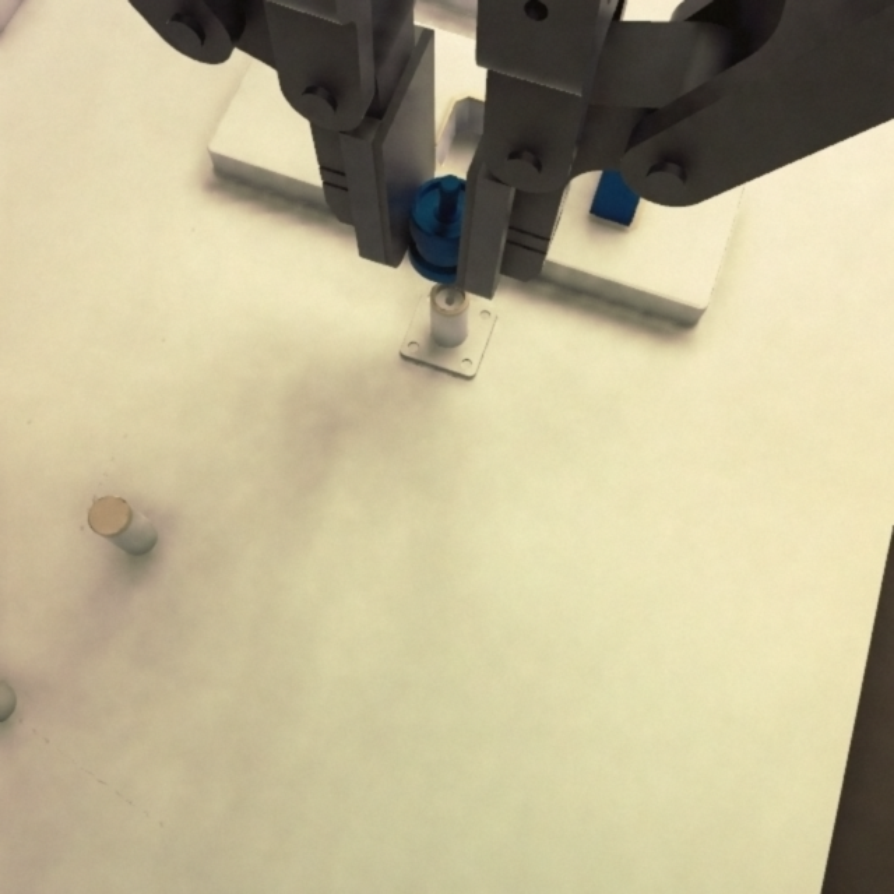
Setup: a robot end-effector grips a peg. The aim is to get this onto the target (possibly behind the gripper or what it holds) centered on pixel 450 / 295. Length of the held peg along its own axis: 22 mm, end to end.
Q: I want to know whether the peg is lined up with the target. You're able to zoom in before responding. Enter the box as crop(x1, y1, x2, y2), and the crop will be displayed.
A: crop(350, 150, 550, 350)
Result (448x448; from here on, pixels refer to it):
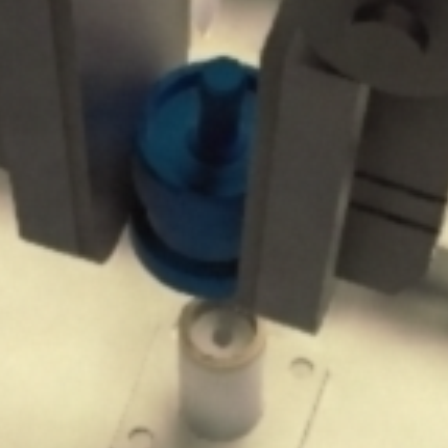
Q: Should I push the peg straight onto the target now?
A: No. Move the peg 2 mm right and 4 mm toward the camera. Then slide it straight on.
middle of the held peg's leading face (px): x=209, y=231
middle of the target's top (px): x=223, y=326
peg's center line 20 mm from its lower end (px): x=219, y=88
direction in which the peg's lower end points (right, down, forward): [-0.04, 0.34, 0.94]
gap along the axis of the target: 10 mm
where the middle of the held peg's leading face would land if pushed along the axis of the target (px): x=207, y=286
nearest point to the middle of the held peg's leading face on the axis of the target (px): x=226, y=272
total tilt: 1.3°
